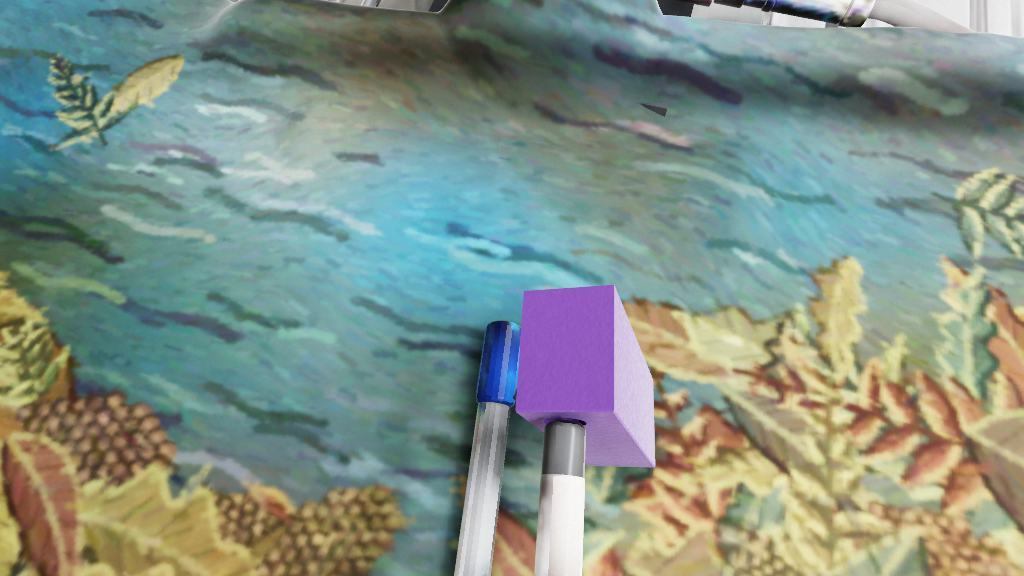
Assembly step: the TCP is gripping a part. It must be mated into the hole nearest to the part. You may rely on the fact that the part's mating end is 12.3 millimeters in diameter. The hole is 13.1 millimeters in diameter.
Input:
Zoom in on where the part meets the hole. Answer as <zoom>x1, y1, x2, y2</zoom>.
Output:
<zoom>480, 370, 680, 570</zoom>
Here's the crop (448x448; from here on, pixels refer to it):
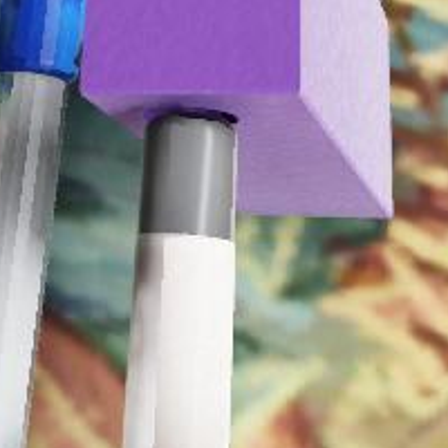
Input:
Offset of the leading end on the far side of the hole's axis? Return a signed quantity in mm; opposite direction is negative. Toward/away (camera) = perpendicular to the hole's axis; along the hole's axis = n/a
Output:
-6
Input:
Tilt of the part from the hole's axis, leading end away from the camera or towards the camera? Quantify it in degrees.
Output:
1° towards
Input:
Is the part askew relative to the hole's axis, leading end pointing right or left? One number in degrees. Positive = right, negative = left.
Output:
1
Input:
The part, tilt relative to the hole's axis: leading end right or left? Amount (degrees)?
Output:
1° right
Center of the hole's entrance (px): [188, 117]
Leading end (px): [191, 118]
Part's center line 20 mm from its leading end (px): [183, 282]
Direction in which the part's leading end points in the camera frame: [0.08, -0.92, 0.39]
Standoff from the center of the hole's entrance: 1 mm
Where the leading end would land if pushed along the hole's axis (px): [191, 108]
